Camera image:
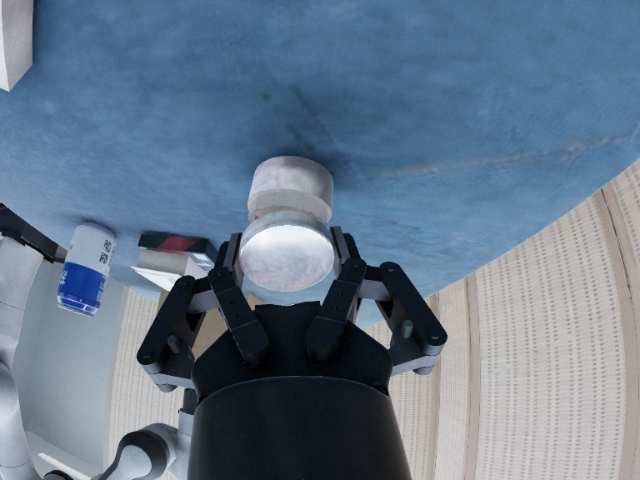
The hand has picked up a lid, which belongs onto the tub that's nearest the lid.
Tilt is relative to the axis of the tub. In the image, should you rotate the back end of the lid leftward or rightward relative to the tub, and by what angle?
Leftward, 6°
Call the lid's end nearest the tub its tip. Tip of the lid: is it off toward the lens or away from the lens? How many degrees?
Away from the lens, 27°
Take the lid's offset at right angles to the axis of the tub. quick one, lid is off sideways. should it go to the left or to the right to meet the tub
to the left
